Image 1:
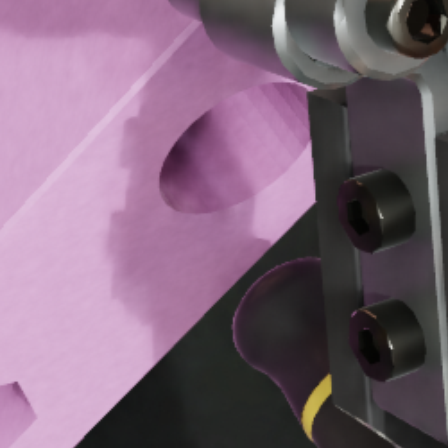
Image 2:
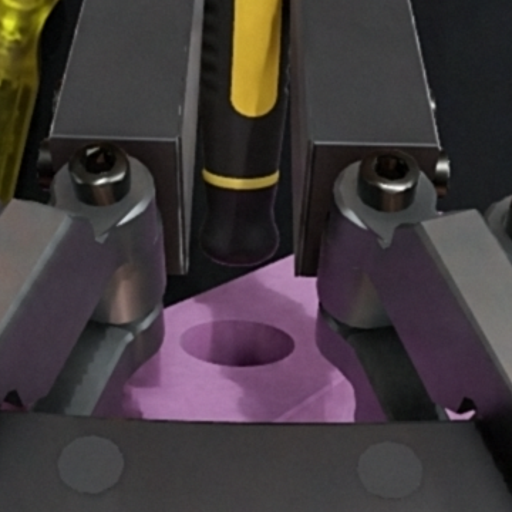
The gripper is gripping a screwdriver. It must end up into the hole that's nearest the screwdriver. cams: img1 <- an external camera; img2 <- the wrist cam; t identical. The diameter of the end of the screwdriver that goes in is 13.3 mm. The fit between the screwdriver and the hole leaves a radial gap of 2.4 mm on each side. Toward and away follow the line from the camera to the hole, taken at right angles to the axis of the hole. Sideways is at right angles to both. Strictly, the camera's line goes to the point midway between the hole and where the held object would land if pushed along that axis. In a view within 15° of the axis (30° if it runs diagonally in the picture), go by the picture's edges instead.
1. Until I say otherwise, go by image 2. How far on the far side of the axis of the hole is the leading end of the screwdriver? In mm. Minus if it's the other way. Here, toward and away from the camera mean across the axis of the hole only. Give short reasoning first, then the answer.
Image 2: leading end at [238, 255], hole at [237, 342]
Image 1: leading end at [277, 294], hole at [239, 149]
Let g be the gap along the axis, d the offset away from image 2's camera, and s the offset to the right in image 2
s ≈ -0.4 mm
In image 2 it looks 14.1 mm out along the axis: 0.91 g + 0.41 d = 14.1
In image 1 it looks -5.3 mm across the axis (right is positive): -0.57 d - 0.82 s = -5.3
Solving: g = 11.0 mm, d = 9.9 mm
Answer: 9.9

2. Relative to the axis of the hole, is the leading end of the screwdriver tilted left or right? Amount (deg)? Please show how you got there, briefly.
Leading end at [238, 255]
30 mm back along its center line: [244, 74]
If it were straight, that would be at [246, 72]
The difference has a component of 2.2 px left
At about 6.46 px/mm, that's 2.2 / 6.46 = 0.3 mm
Its rear end leans asin(0.3 / 30) = 1° that way, so its leading end points right
Answer: 1° right

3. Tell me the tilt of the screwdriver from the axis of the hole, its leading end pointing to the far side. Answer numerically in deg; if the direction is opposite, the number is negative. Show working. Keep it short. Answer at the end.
Leading end at [238, 255]
30 mm back along its center line: [244, 74]
If it were straight, that would be at [246, 72]
The difference has a component of 1.9 px to the near side
At about 0.79 px/mm, that's 1.9 / 0.79 = 2.4 mm
Its rear end leans asin(2.4 / 30) = 5° that way, so its leading end points to the far side
Answer: 5
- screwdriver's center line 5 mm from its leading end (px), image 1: [305, 329]
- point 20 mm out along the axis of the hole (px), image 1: [347, 299]
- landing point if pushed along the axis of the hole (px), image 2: [235, 318]
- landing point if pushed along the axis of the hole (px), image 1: [222, 214]

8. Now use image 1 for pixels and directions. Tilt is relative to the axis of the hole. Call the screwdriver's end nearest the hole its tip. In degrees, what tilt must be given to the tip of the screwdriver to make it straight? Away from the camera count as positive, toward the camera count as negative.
-3°

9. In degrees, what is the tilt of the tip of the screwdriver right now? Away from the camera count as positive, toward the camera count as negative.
+3°
